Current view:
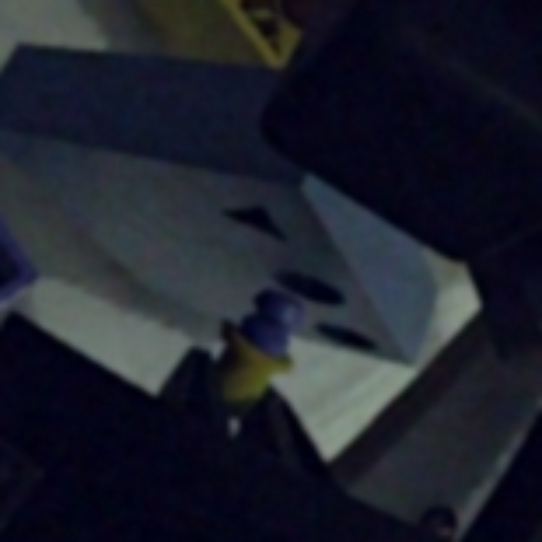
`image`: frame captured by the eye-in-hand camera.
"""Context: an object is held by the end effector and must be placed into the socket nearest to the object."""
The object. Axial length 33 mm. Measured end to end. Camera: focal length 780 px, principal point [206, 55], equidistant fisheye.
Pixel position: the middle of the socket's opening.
[307, 288]

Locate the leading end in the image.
[286, 297]

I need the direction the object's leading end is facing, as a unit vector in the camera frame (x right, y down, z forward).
[0.49, -0.87, 0.06]

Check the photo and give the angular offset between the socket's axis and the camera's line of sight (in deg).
74 deg

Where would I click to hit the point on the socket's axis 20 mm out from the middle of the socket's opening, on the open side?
[278, 360]

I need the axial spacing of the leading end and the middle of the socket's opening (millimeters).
6.2 mm

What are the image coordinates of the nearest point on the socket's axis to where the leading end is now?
[298, 310]

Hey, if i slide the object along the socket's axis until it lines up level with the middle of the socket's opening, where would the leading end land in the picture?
[295, 274]

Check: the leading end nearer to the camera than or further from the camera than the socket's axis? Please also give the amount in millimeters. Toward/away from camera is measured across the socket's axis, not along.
Can't tell exactly from this view: somewhere between 10.0 mm nearer and 3.0 mm further. I'd look again from closer, or from another side.

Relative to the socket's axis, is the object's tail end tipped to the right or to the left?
left

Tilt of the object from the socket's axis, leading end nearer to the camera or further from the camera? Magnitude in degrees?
nearer, 24 deg

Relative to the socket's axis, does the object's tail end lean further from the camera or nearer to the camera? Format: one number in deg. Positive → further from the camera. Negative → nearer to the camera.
24
